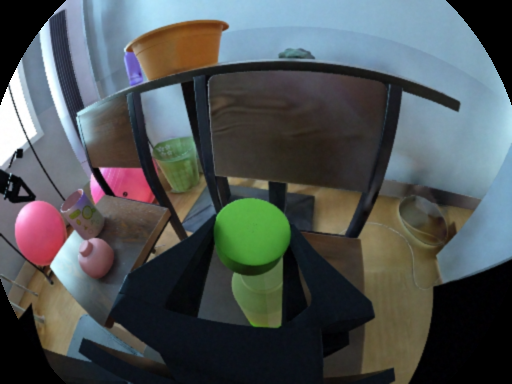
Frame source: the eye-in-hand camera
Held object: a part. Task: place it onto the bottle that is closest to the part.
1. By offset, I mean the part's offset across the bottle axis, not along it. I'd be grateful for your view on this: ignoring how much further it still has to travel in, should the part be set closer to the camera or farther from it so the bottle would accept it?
closer

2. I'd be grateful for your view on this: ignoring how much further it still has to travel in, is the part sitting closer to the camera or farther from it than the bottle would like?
farther

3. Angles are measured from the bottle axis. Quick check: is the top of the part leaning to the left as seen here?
No.

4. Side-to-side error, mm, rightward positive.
-7 mm

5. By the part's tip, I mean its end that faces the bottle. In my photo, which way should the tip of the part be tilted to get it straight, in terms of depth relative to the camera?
Toward the camera

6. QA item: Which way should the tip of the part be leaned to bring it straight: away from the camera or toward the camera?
The tip should be leaned 8° toward the camera.
